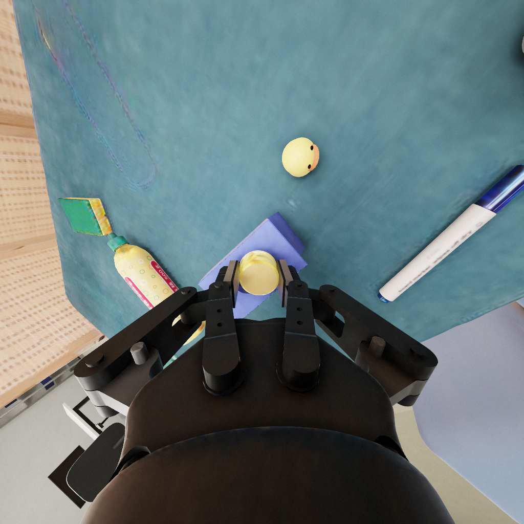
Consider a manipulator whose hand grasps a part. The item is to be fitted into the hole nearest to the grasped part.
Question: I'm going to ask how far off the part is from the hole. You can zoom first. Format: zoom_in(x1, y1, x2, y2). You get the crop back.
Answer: zoom_in(230, 210, 330, 310)
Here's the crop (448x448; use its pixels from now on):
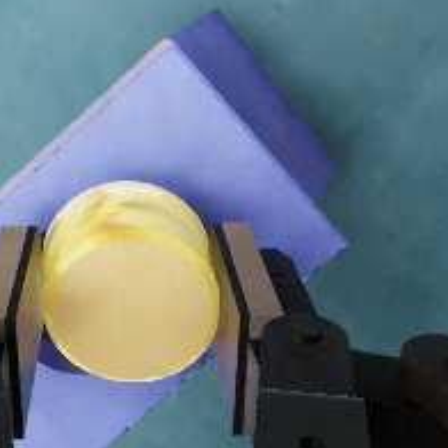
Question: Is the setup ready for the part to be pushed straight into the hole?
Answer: No. Swing the part's back end 9 degrees towards the camera, pivoting on its leading end. Shift the part 0.85 cm left and 1.24 cm away from the camera. Then guide it straight in.
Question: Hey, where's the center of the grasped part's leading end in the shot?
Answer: [126, 257]
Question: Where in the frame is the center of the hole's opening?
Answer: [83, 300]
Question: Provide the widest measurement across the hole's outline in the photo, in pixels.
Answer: 164
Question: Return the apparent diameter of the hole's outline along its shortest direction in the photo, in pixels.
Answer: 151
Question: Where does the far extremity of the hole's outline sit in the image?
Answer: [80, 376]
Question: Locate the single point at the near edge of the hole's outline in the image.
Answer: [86, 220]
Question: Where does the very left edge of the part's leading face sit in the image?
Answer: [42, 254]
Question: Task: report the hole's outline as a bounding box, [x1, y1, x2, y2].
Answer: [1, 222, 164, 374]
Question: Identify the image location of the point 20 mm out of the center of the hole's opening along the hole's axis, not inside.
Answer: [79, 334]
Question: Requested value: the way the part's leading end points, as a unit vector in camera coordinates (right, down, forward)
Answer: [-0.04, -0.40, 0.92]
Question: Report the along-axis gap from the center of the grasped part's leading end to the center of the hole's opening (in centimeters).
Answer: 0.91
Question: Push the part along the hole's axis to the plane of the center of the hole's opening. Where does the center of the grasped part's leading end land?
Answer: [126, 245]
